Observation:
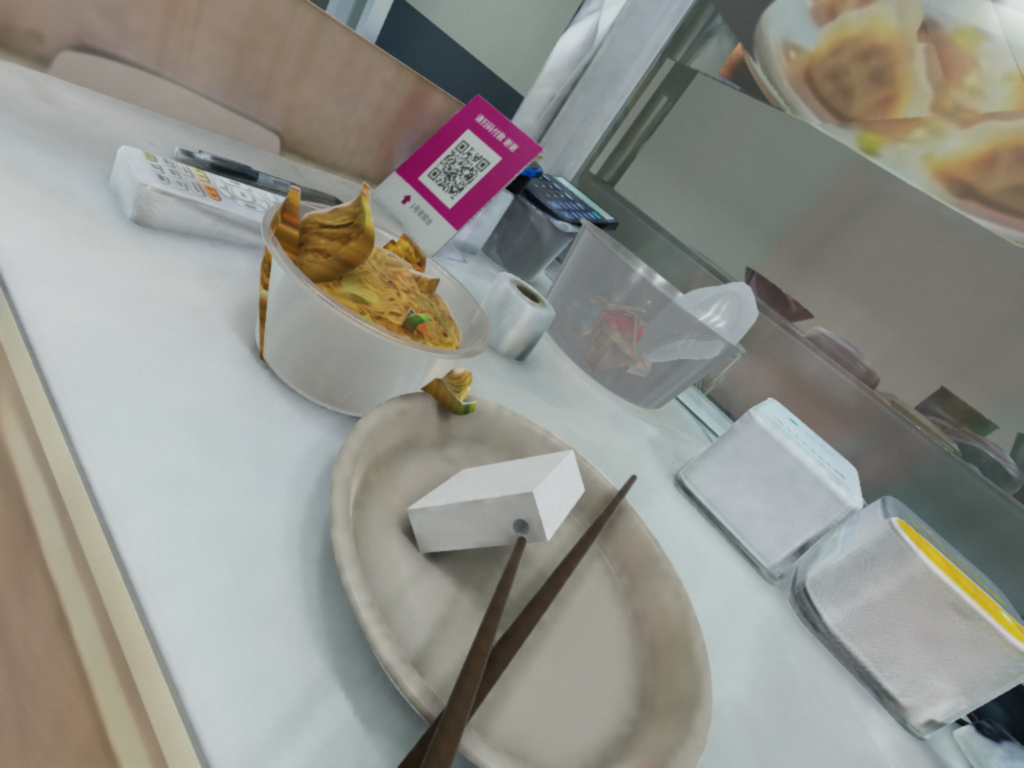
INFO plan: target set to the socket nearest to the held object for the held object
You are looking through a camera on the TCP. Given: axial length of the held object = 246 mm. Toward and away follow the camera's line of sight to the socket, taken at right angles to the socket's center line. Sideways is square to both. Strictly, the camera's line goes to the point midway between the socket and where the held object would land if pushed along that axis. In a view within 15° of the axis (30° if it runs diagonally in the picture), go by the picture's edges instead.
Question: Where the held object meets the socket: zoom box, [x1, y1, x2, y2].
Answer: [460, 490, 560, 590]
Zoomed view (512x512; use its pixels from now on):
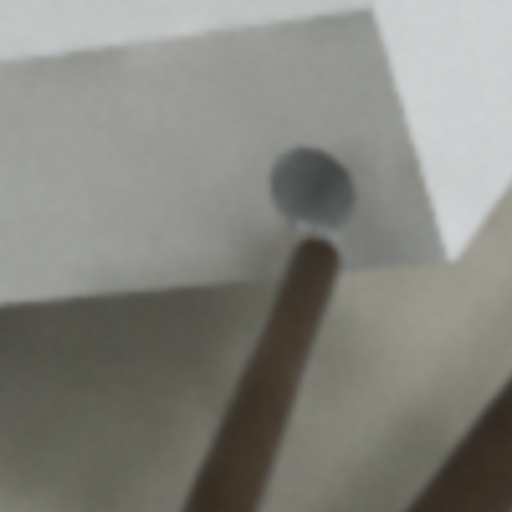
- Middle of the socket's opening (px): (311, 190)
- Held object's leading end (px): (320, 252)
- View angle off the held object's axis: 30.9 deg
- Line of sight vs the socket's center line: 35.7 deg
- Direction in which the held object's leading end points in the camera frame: [0.21, -0.20, 0.96]
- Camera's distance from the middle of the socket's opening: 19.9 cm
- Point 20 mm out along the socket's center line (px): (196, 322)
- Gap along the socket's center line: 1.6 mm
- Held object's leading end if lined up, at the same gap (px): (303, 200)
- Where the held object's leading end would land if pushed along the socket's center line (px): (328, 242)
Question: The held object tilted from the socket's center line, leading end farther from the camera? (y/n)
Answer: Yes
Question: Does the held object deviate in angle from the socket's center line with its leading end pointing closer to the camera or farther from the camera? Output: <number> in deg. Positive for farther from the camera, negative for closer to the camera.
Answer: 7.2
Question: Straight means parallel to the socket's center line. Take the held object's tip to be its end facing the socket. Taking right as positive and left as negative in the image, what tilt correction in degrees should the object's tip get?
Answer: 9.6°
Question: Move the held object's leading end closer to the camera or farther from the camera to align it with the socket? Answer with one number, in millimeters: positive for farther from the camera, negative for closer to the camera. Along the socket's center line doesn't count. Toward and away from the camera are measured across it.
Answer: -2.4
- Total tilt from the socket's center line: 12.0 deg
